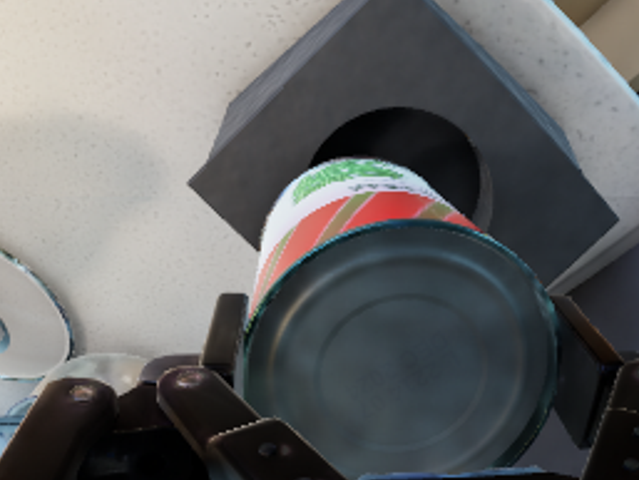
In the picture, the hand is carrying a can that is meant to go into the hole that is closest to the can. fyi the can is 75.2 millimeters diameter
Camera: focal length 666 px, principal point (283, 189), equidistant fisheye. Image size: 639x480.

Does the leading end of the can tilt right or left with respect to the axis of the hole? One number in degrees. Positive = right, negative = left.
-6
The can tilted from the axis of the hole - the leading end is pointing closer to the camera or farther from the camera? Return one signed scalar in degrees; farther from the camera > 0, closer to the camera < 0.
4
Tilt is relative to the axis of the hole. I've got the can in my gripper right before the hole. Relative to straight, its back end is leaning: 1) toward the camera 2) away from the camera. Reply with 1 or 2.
1
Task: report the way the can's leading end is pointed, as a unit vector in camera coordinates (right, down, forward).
[0.01, -0.17, 0.99]
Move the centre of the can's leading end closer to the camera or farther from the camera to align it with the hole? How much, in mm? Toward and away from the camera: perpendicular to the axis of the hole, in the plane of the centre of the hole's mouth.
11.0 mm closer
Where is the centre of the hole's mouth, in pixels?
(398, 203)
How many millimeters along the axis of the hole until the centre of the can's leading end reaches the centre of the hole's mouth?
Unclear at this size: roughly 21 to 50 mm. A closer look would help.
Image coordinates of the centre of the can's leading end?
(357, 253)
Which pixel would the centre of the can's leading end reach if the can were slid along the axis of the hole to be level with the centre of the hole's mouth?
(358, 232)
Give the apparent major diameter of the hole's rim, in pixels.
192
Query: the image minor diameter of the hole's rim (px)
184
